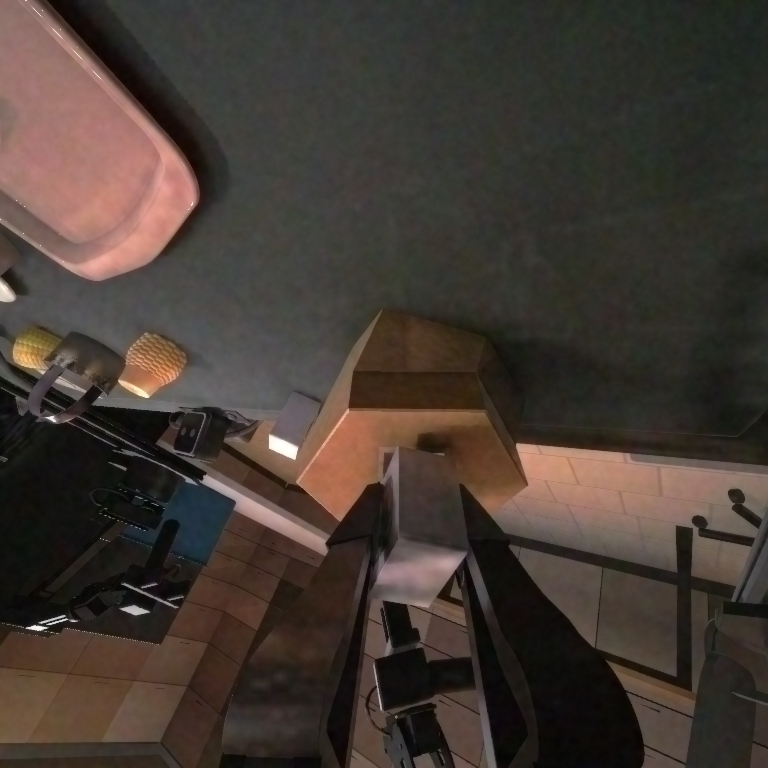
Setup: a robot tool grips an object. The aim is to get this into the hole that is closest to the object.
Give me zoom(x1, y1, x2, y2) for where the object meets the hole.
zoom(330, 410, 580, 660)
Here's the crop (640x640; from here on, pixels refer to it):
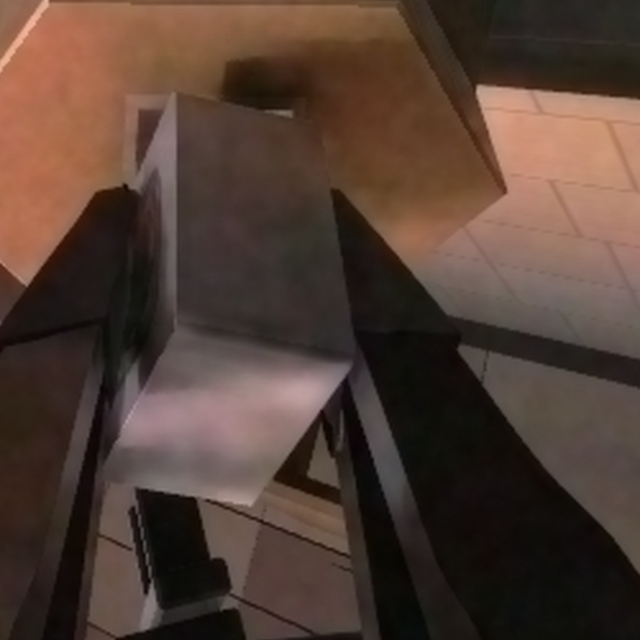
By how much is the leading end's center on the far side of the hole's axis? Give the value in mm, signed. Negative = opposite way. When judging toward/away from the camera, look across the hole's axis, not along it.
-8.4
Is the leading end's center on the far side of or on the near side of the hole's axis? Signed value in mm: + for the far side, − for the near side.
-8.4
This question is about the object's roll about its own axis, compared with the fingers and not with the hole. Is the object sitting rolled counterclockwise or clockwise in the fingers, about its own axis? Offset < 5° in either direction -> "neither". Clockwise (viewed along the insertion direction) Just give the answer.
Clockwise
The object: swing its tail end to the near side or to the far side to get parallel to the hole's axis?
Far side
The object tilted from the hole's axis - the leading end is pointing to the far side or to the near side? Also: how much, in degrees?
Far side, 3.0°
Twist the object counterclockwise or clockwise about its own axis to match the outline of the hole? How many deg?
Counterclockwise, 15.5°
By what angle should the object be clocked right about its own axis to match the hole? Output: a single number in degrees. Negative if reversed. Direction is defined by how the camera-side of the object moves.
-15.5
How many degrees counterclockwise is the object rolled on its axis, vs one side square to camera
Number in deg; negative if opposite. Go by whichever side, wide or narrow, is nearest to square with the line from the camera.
-19.2
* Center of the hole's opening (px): (209, 191)
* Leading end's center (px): (206, 186)
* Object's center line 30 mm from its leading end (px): (213, 374)
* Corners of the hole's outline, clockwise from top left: (134, 108), (296, 110), (274, 263), (135, 261)
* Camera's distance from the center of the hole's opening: 16.6 cm
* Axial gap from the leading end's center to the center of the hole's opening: 5.3 mm
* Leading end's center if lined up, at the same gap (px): (211, 220)
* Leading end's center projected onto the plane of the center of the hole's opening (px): (205, 157)
